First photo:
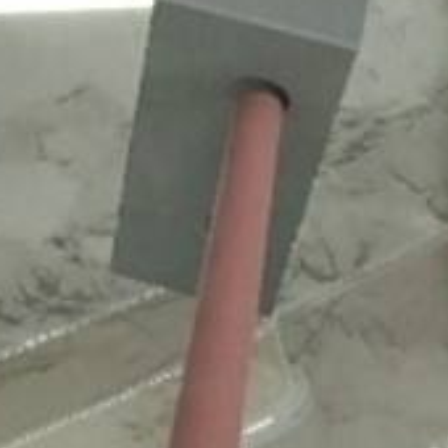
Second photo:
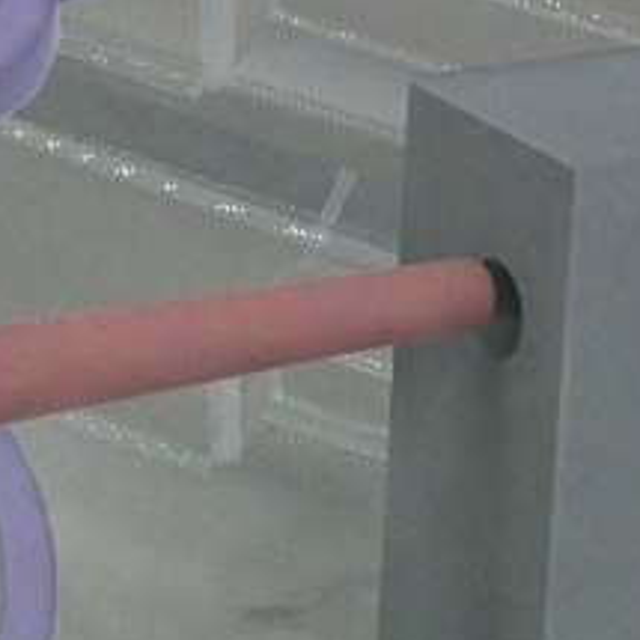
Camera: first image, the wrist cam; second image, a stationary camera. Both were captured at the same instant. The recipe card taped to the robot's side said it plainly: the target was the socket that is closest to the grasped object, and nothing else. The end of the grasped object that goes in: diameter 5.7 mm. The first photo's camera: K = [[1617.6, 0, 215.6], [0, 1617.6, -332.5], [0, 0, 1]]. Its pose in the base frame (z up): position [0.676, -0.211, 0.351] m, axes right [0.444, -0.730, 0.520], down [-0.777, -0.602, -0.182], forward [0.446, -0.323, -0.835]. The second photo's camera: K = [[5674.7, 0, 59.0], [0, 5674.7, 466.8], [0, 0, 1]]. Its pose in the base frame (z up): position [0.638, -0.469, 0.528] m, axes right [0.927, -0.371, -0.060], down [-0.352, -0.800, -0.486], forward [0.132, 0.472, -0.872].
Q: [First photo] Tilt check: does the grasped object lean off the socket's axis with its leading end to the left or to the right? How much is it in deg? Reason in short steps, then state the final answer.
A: Leading end at (259, 99)
30 mm back along its center line: (213, 389)
If it were straight, that would be at (193, 385)
The difference has a component of 19.9 px to the right
At about 11.33 px/mm, that's 19.9 / 11.33 = 1.8 mm
Its tail end leans asin(1.8 / 30) = 3° that way, so its leading end points to the left
So: Left, 3°

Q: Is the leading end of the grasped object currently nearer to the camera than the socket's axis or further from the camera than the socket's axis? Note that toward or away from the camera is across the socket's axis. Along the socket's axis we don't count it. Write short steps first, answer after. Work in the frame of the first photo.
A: The first photo: leading end at (259, 99), socket at (258, 96)
The second photo: leading end at (481, 290), socket at (495, 309)
Let g be the gap along the axis, d the offset away from the first photo's camera, and s the offset to the right in the first photo
s ≈ 0.2 mm
In the first photo it looks 0.3 mm out along the axis: 0.84 g + 0.54 d = 0.3
In the second photo it looks -1.4 mm across the axis (down is positive): 0.93 d + 0.37 s = -1.4
Solving: g = 1.4 mm, d = -1.6 mm
So: Nearer

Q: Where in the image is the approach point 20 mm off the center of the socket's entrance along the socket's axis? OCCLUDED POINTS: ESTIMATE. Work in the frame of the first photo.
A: (216, 274)

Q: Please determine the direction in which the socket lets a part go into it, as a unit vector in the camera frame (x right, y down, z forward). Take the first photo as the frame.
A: [0.22, -0.65, 0.73]

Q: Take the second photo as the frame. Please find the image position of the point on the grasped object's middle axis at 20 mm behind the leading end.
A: (225, 334)

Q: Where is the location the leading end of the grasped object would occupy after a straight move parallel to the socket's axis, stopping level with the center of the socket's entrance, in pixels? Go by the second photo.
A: (498, 288)

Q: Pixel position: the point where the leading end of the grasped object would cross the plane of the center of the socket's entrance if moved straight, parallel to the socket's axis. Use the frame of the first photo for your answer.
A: (262, 88)

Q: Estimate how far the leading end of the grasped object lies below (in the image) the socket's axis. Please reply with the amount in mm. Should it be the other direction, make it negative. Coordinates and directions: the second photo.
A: -1.4

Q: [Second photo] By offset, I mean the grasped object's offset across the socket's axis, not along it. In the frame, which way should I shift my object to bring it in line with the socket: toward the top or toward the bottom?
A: bottom
